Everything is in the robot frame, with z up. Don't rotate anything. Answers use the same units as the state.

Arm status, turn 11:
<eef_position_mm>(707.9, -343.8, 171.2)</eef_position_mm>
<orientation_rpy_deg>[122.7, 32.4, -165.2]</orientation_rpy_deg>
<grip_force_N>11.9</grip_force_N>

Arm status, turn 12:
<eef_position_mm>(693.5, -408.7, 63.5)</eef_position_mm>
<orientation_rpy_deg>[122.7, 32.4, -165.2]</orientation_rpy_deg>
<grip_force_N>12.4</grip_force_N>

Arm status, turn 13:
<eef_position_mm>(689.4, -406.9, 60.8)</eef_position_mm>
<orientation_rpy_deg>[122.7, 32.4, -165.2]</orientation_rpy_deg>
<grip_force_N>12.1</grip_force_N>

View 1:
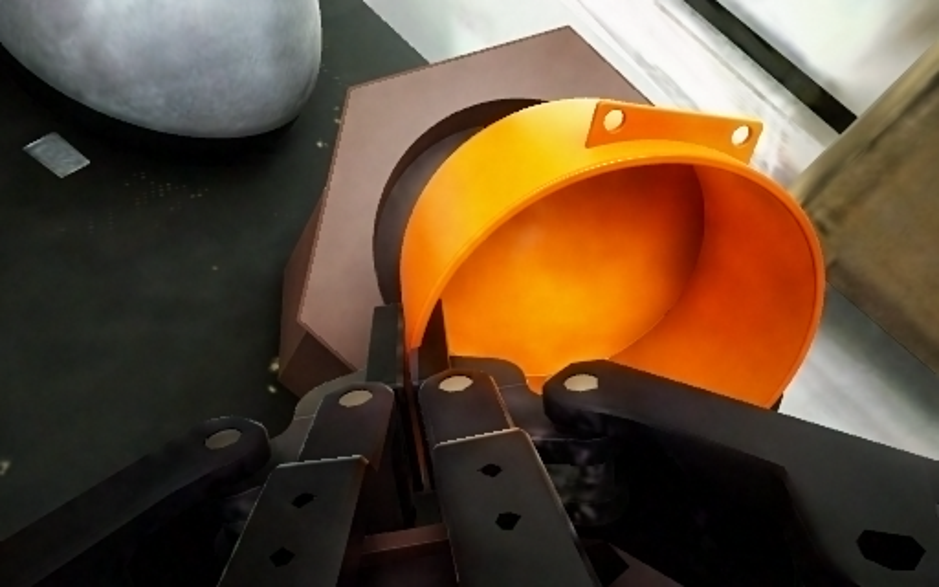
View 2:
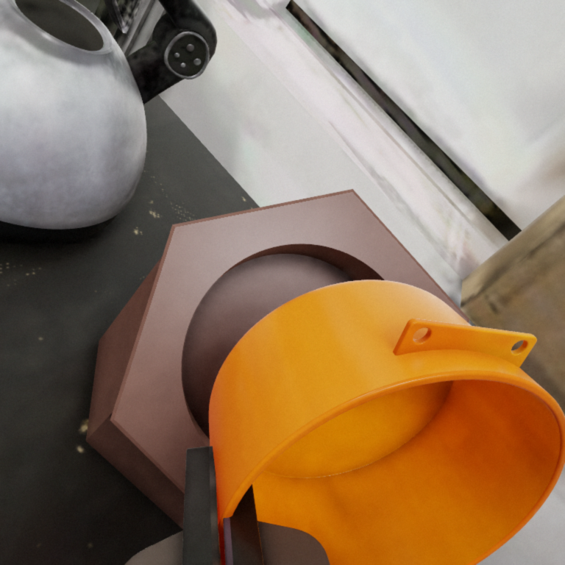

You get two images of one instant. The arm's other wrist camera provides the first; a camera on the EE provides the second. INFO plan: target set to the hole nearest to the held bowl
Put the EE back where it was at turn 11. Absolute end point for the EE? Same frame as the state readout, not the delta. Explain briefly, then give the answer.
Now at (689.4, -406.9, 60.8)
Move by (18.5, 63.1, 110.4)
x: 689.4 + 18.5 = 707.9
y: -406.9 + 63.1 = -343.8
z: 60.8 + 110.4 = 171.2
Final answer: (707.9, -343.8, 171.2)
